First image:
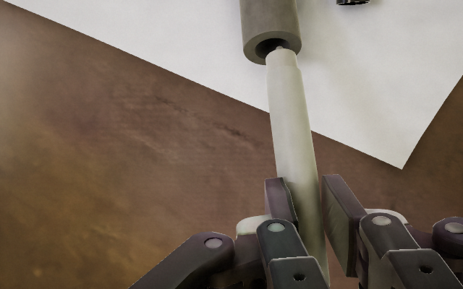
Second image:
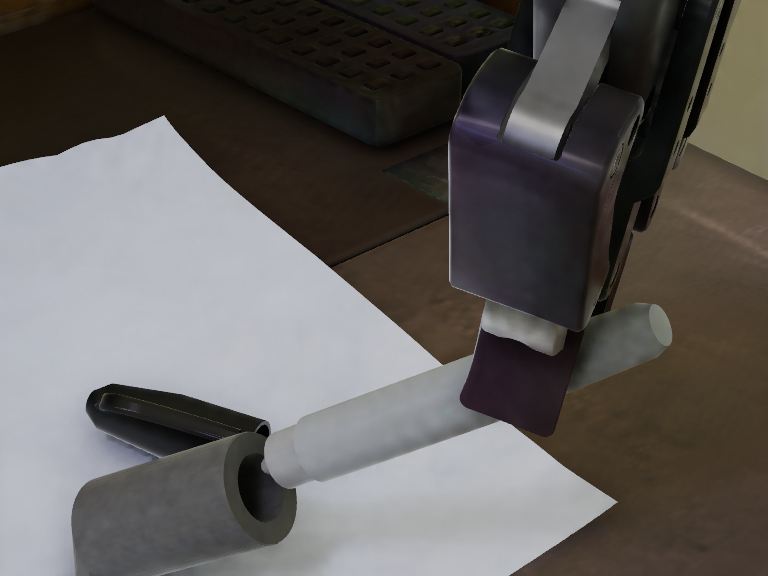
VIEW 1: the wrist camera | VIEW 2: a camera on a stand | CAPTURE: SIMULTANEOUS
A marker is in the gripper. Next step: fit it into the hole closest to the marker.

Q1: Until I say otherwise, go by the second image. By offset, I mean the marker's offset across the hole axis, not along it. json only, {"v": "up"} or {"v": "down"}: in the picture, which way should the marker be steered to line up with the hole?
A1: {"v": "down"}
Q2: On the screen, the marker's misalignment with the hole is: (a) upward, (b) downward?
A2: (a) upward
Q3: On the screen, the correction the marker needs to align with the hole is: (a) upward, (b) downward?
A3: (b) downward
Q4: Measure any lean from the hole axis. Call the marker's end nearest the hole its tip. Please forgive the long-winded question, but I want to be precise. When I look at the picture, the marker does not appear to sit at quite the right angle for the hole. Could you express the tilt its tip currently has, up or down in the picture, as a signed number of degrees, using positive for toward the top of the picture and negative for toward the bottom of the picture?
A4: -2°
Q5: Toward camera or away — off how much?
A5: 0.9 mm away from the camera.
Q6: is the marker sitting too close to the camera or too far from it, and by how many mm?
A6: too far from the camera, 0.9 mm
